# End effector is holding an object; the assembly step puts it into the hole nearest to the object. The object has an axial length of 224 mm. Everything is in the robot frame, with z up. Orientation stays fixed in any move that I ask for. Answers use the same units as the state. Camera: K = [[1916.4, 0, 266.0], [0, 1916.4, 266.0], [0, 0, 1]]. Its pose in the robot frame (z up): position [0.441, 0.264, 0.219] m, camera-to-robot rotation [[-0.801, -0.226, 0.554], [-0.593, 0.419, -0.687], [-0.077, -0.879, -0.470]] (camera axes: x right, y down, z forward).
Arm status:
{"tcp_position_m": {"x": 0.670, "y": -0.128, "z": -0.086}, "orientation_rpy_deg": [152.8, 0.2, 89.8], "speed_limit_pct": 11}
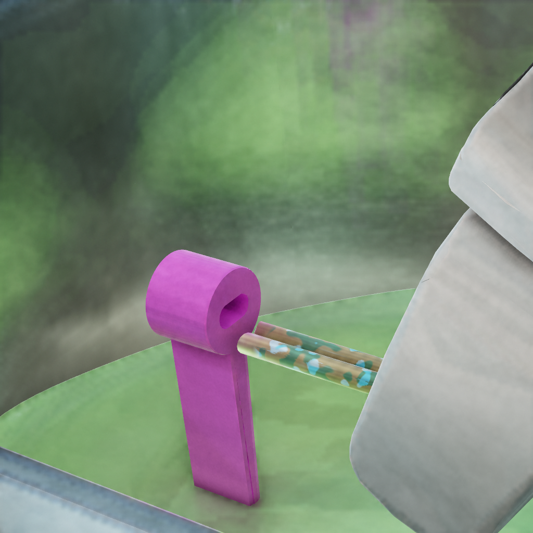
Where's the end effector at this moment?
{"x": 0.670, "y": -0.128, "z": -0.086}
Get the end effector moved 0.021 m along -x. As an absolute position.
{"x": 0.649, "y": -0.128, "z": -0.086}
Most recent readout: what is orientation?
[152.8, 0.2, 89.8]
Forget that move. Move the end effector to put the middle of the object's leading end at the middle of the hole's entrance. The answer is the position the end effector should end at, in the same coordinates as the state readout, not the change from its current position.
{"x": 0.678, "y": -0.131, "z": -0.081}
